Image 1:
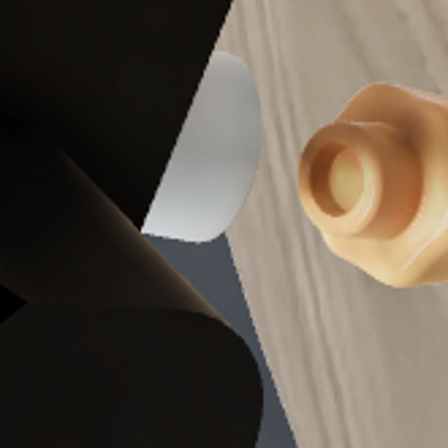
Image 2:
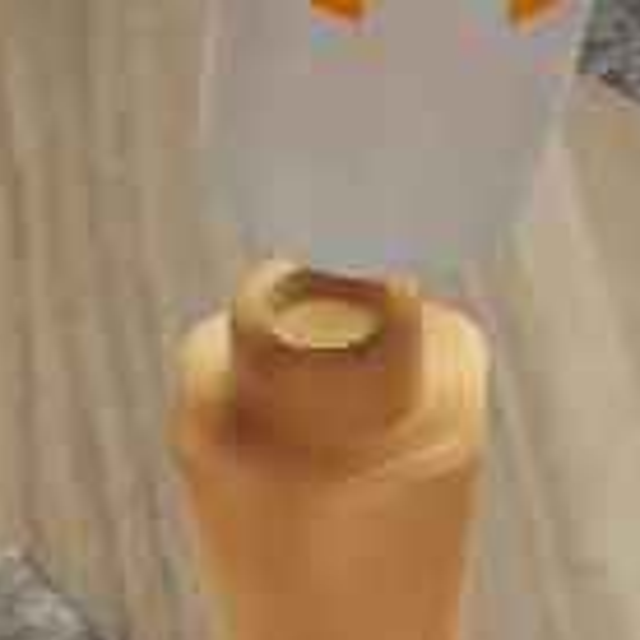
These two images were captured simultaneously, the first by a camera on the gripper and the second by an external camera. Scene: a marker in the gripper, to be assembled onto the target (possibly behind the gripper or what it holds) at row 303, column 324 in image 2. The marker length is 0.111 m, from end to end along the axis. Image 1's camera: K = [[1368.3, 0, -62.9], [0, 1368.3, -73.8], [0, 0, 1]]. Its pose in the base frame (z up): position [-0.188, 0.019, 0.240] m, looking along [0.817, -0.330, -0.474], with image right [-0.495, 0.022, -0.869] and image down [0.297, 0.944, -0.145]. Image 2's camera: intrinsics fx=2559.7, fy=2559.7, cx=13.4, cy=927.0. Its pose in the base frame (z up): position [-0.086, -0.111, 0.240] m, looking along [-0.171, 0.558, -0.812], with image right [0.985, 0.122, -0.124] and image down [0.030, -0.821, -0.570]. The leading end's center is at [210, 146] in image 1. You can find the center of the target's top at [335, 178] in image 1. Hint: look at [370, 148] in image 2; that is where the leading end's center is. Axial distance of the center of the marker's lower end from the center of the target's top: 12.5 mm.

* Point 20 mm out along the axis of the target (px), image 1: [168, 165]
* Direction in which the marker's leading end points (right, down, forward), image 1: [0.93, 0.23, 0.30]
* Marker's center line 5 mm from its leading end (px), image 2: [384, 75]
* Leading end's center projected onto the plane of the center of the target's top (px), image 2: [373, 335]
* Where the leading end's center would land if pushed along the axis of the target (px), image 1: [310, 155]

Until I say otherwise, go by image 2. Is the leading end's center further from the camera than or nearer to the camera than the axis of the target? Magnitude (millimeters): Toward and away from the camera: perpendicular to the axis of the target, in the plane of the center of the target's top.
Nearer, 2.8 mm

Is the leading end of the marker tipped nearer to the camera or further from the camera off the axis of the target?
Further

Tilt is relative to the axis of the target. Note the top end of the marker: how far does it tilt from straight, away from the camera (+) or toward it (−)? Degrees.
-8.4°
